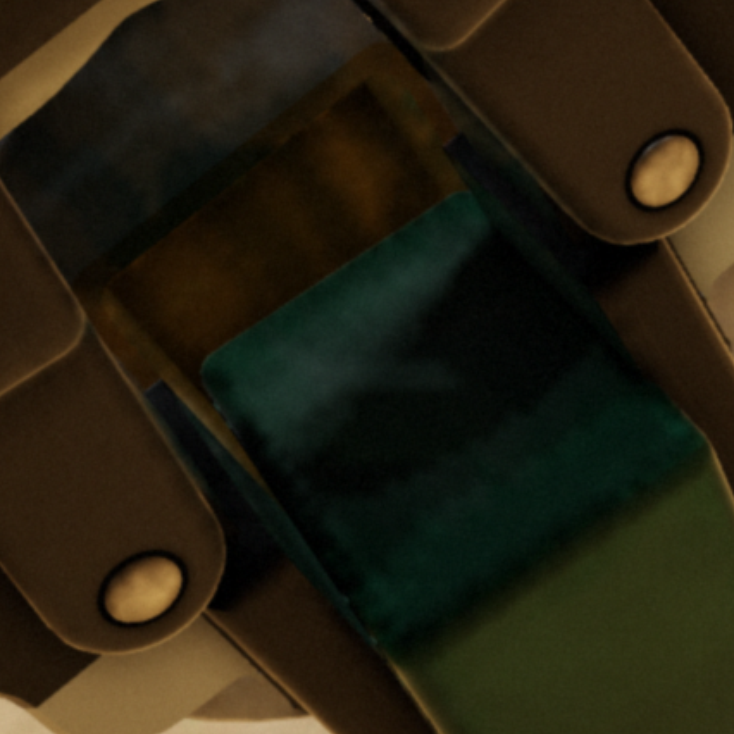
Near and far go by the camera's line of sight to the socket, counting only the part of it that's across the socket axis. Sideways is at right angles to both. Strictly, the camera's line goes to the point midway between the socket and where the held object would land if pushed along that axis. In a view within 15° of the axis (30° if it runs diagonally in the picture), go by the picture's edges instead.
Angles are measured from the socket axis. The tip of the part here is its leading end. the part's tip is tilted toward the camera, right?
yes

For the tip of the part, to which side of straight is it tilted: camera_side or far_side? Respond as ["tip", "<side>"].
["tip", "camera_side"]

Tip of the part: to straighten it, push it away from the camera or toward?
Away

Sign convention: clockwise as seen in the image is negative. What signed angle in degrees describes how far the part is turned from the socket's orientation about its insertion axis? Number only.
-6

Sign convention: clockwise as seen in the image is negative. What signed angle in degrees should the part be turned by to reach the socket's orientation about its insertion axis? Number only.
6

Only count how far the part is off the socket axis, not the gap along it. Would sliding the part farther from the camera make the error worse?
Yes

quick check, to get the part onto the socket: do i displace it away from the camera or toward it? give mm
toward the camera, 6.0 mm

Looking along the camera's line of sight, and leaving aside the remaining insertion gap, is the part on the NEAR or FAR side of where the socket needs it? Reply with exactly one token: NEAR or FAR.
FAR

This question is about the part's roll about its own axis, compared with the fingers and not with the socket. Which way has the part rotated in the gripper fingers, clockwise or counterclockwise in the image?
Clockwise

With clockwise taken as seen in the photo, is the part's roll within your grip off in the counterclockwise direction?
No
